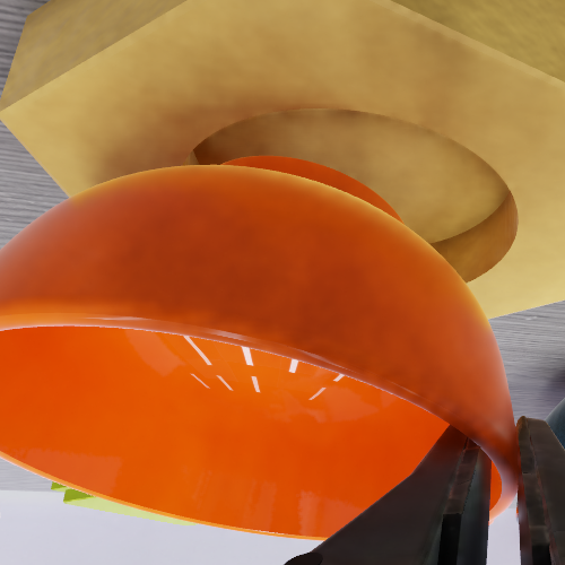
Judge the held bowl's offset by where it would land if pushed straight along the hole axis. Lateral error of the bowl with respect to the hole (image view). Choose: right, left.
Left
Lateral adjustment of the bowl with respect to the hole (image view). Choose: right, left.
Right
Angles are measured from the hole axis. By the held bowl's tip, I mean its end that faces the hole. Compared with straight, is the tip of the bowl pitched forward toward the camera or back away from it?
The tip is pitched back away from the camera.
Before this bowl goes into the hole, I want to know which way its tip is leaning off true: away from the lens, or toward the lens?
Away from the lens
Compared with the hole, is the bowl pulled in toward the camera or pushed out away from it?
Pulled in
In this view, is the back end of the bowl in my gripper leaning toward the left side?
Yes
